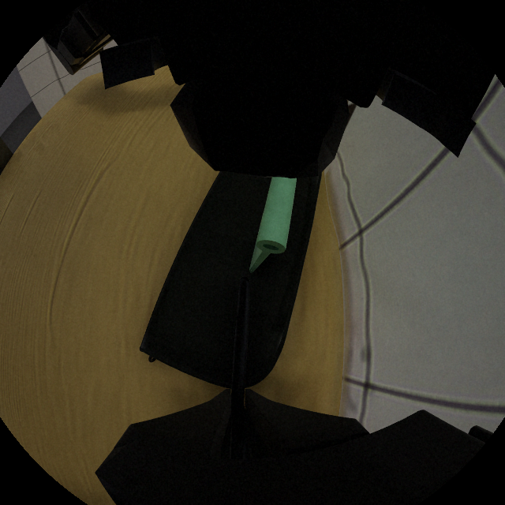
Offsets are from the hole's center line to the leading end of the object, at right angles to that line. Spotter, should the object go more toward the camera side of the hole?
Yes

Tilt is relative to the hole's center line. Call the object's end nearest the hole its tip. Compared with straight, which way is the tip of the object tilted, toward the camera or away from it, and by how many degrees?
Toward the camera, 17°

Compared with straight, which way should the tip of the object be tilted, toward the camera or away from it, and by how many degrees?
Away from the camera, 17°

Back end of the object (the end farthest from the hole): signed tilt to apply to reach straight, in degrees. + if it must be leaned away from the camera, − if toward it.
-17°

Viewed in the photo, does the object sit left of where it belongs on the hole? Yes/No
Yes

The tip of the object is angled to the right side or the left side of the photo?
It is angled to the left side.

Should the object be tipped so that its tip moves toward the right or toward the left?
Its tip should move toward the right.

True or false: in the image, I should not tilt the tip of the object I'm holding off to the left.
True
